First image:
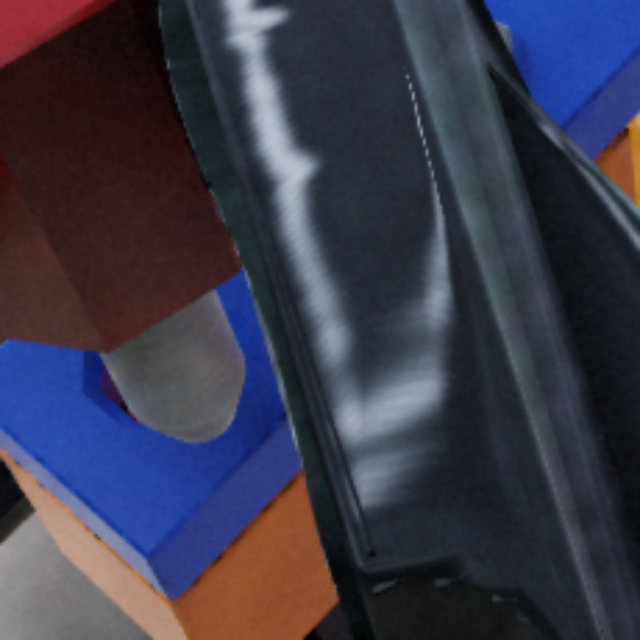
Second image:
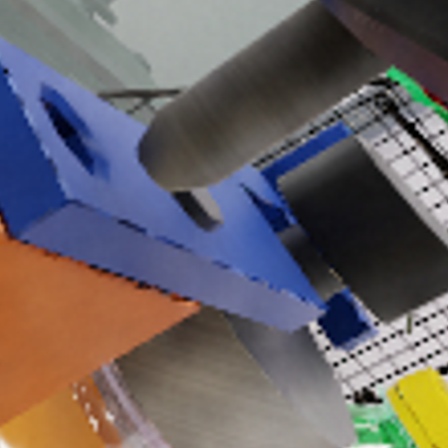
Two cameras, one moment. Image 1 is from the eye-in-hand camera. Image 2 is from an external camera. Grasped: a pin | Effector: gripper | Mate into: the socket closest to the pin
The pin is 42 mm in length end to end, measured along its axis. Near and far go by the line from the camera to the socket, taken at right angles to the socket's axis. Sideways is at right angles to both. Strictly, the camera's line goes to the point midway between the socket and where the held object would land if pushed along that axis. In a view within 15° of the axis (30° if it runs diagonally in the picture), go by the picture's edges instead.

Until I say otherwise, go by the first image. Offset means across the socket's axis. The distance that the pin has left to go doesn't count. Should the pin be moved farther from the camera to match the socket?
Yes
